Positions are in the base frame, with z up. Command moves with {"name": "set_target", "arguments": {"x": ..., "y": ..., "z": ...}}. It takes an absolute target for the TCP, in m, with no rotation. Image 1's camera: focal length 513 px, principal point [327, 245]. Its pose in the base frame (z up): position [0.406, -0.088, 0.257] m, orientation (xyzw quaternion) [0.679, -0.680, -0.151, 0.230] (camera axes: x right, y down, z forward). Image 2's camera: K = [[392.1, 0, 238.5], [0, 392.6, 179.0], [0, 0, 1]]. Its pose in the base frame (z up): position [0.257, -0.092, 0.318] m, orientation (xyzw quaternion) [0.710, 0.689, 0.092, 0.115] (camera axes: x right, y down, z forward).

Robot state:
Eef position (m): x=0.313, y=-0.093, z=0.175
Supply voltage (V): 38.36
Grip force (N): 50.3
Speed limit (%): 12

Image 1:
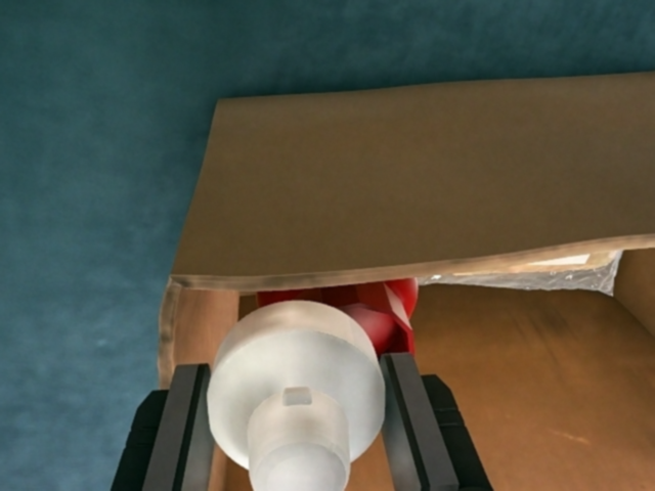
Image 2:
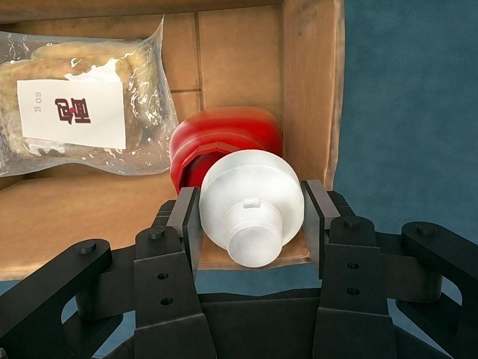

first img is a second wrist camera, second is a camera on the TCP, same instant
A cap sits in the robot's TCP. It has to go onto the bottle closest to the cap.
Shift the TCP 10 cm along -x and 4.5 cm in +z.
{"name": "set_target", "arguments": {"x": 0.213, "y": -0.093, "z": 0.220}}
